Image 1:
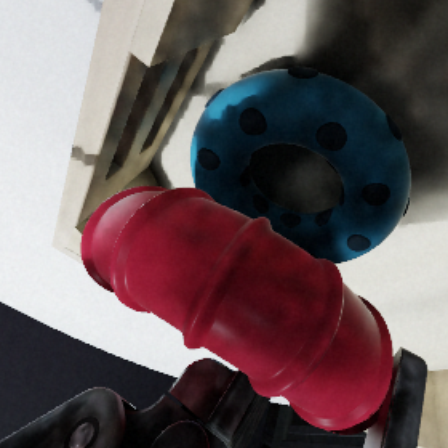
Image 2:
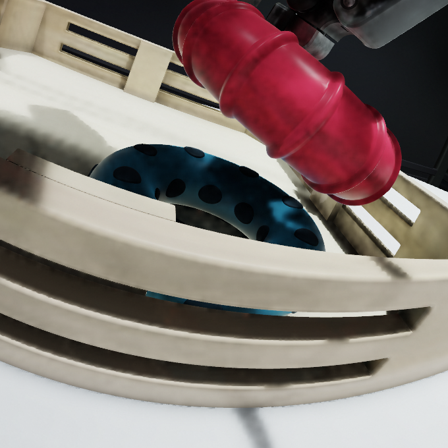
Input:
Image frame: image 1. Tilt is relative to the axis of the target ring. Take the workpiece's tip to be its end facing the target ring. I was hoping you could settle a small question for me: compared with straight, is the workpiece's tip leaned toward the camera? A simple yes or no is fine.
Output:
Yes
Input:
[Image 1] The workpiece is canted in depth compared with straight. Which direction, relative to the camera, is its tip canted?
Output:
Toward the camera
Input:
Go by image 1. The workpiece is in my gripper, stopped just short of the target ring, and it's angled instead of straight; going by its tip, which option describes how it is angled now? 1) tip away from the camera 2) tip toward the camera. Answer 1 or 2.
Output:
2
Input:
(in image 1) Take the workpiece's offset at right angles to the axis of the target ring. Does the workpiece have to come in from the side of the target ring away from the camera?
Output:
Yes
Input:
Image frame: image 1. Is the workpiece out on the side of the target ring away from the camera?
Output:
Yes
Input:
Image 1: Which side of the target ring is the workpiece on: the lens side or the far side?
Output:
the far side
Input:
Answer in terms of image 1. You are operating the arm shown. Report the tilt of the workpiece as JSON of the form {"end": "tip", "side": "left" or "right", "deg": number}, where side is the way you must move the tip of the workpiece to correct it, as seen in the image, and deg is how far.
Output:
{"end": "tip", "side": "left", "deg": 8}
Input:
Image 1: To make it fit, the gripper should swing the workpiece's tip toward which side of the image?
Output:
Left
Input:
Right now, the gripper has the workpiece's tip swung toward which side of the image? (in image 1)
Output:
Right
